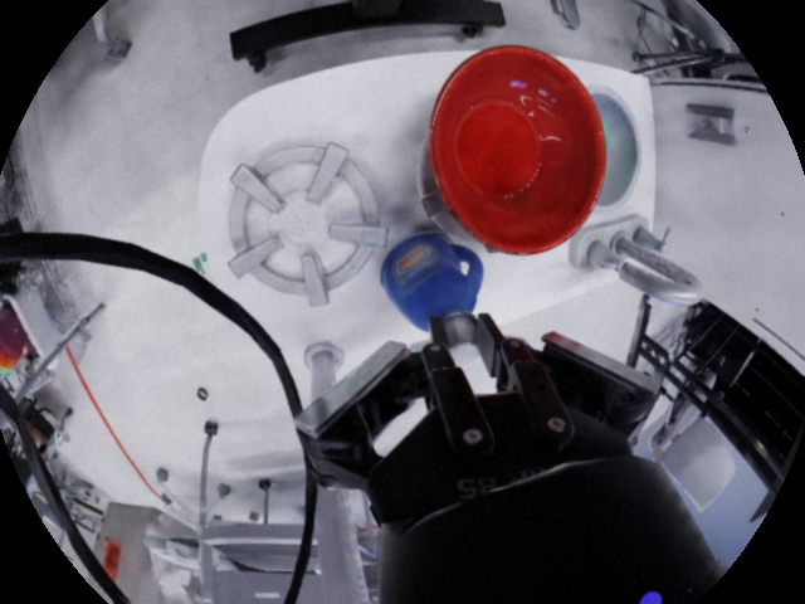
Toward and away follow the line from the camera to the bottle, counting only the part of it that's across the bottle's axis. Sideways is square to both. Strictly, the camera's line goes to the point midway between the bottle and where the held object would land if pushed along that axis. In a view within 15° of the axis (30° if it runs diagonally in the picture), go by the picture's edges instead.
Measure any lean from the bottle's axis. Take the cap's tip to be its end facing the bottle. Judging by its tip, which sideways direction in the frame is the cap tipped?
Right
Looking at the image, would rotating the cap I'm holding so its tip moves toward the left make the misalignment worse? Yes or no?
No
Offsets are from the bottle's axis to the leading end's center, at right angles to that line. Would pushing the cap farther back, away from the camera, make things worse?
Yes
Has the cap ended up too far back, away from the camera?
Yes
